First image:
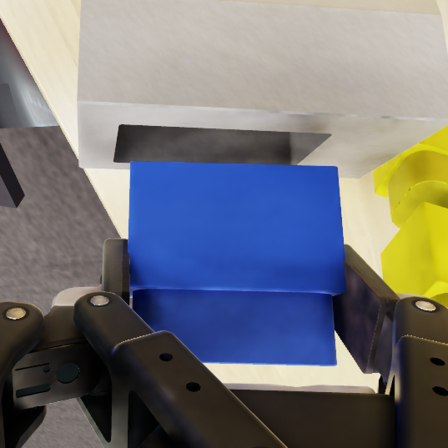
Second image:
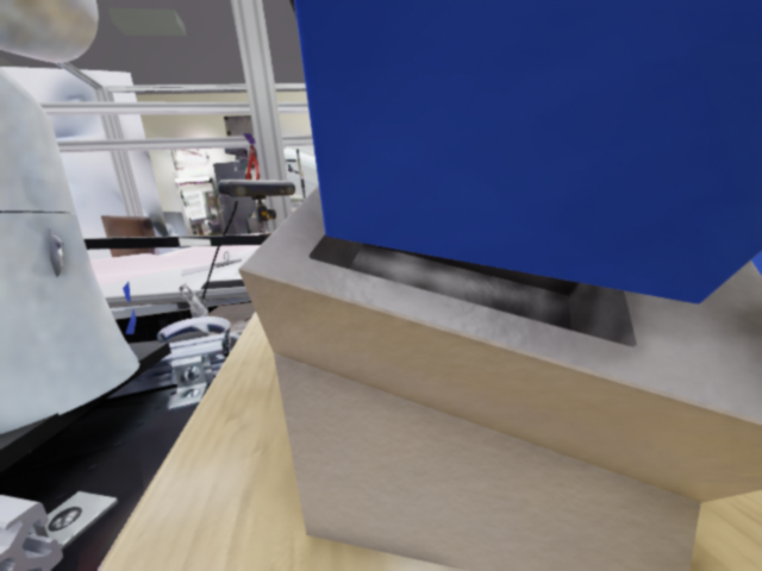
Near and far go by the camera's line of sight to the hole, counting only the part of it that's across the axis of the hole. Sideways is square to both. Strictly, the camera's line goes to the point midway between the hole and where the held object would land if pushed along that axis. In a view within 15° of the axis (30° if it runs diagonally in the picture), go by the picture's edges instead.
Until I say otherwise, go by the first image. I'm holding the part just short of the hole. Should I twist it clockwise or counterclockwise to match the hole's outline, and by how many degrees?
Clockwise, 5 degrees.
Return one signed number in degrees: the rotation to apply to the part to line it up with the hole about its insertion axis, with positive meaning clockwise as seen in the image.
5
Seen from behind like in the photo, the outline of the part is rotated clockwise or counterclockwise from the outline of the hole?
counterclockwise
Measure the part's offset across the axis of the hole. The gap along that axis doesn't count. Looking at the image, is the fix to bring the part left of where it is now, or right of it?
The fix is to bring it left.
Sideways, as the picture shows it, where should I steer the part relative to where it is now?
Further left
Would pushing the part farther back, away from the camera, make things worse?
Yes
